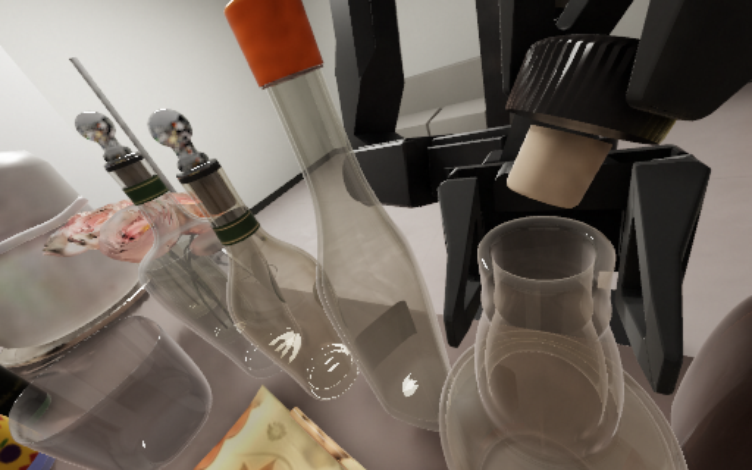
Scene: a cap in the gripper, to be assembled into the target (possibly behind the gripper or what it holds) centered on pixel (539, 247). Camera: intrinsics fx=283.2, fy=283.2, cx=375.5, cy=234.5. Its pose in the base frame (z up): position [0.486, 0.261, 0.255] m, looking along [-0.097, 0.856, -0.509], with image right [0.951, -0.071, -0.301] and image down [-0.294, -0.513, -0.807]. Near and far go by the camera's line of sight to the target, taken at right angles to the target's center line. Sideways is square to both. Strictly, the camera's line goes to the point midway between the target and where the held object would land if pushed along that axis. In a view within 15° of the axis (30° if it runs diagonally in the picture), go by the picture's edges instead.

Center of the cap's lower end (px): (538, 195)
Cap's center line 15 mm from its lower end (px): (573, 127)
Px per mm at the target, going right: 4.5
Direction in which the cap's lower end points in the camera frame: [-0.23, 0.88, 0.42]
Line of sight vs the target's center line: 52 degrees
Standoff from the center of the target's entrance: 14.9 mm
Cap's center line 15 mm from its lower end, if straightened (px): (538, 129)
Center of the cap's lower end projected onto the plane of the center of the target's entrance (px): (539, 247)
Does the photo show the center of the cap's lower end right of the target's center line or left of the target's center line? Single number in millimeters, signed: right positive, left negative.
0.1
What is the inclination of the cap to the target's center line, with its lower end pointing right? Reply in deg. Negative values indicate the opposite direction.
-25
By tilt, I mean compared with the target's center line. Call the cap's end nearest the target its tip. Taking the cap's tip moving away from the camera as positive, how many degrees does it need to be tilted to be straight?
20°
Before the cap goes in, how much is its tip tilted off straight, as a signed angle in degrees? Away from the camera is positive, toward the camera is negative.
-20°
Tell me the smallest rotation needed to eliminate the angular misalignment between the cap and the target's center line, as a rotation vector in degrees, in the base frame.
[4, -31, 0]
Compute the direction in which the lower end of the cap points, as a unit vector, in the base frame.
[-0.52, -0.07, -0.85]
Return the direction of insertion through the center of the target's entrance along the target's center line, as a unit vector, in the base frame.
[0.00, 0.00, -1.00]
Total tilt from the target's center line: 32 degrees
